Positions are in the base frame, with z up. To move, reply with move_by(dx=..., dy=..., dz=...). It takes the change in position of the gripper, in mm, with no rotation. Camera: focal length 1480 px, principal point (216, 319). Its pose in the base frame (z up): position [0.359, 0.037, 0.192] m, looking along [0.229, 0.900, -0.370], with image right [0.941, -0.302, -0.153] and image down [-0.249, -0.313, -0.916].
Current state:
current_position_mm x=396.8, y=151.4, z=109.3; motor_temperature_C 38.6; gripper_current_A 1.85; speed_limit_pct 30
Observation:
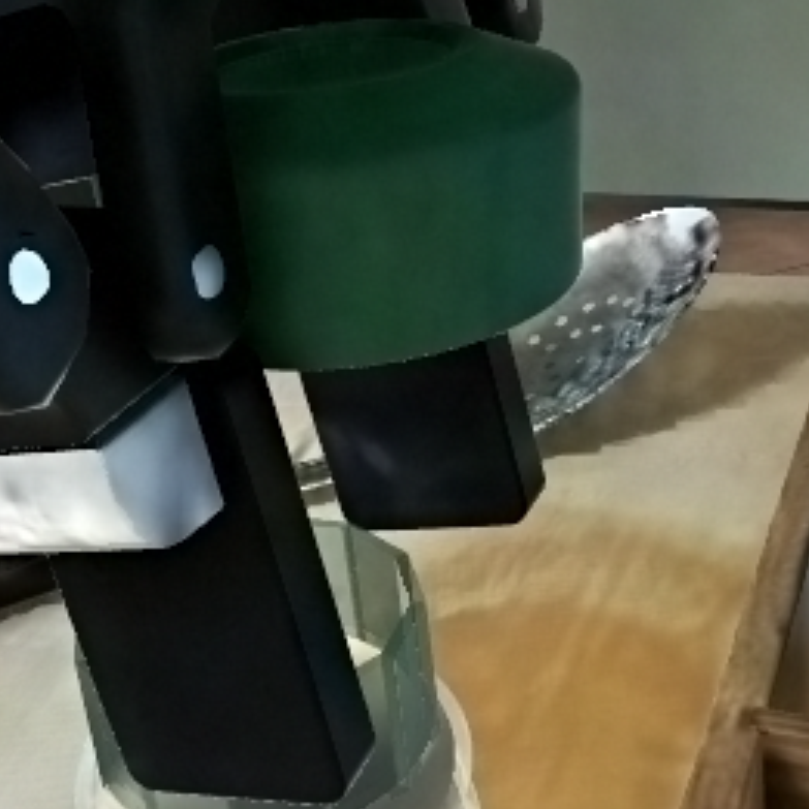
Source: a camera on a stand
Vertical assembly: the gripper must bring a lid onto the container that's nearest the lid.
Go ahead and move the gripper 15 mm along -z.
move_by(dx=0.0, dy=0.0, dz=-15.0)
